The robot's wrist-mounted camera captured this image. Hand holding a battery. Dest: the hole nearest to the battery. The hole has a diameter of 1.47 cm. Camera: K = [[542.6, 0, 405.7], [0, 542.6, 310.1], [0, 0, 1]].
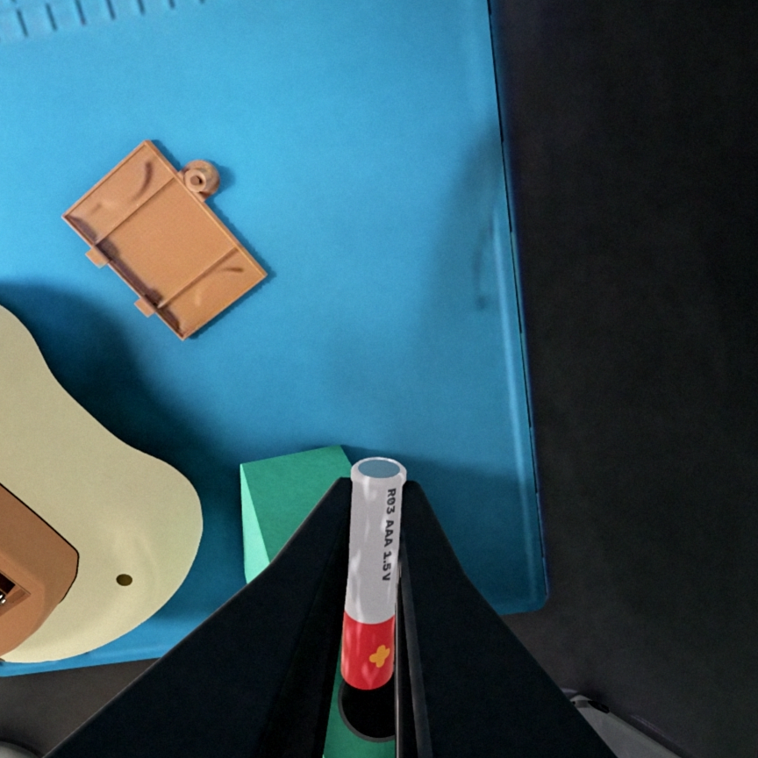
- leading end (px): [366, 674]
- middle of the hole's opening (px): [379, 697]
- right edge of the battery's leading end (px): [392, 676]
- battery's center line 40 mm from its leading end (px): [377, 487]
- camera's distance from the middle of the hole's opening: 13.1 cm
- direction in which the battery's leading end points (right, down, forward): [-0.06, 0.99, 0.15]
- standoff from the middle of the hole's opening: 2 mm
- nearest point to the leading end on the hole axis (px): [379, 689]
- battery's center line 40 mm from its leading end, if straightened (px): [377, 514]
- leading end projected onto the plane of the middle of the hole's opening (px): [366, 681]
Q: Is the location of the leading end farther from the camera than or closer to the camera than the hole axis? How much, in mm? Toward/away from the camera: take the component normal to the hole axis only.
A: farther, 3 mm
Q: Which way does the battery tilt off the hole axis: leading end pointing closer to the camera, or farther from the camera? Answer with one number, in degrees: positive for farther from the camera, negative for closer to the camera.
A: -12
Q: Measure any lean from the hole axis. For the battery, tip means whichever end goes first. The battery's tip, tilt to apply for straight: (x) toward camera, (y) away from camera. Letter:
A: y
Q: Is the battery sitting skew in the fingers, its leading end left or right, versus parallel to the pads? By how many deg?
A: 0°
